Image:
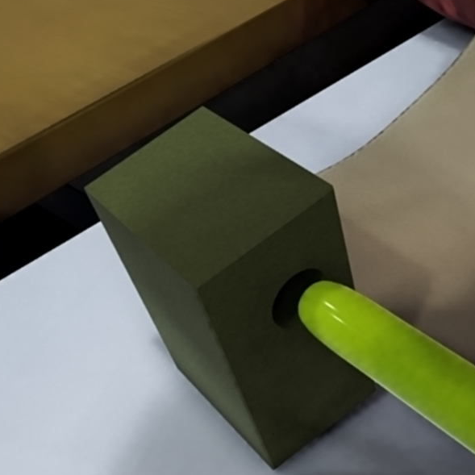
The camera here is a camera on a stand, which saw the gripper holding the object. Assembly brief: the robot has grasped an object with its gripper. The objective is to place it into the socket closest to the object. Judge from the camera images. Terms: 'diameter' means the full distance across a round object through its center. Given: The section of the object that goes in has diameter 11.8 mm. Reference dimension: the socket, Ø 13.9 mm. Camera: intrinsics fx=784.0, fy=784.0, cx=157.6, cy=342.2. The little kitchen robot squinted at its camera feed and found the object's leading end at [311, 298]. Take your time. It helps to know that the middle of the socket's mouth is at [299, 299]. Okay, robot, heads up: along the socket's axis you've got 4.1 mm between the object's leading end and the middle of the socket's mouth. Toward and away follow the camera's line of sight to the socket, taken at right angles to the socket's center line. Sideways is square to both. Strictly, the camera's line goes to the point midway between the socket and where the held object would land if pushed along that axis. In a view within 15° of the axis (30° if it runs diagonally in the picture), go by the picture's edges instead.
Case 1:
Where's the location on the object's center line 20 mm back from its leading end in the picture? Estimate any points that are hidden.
[388, 350]
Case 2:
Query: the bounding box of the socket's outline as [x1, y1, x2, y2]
[272, 268, 326, 328]
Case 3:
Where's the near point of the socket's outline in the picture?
[282, 285]
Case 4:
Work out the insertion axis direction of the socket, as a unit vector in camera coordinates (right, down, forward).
[-0.51, -0.54, 0.67]
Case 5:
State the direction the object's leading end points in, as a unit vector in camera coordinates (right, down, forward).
[-0.56, -0.50, 0.66]
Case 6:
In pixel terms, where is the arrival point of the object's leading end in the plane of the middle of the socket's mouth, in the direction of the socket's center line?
[298, 288]
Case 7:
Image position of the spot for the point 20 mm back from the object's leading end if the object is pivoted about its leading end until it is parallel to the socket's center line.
[383, 354]
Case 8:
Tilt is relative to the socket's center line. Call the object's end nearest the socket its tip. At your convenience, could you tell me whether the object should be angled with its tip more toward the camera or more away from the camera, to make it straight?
Away
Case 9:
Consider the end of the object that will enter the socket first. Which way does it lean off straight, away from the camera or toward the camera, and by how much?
Toward the camera, 2°
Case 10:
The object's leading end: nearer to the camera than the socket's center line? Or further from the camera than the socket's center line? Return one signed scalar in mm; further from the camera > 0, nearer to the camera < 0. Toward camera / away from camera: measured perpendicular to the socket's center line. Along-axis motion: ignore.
-2.5
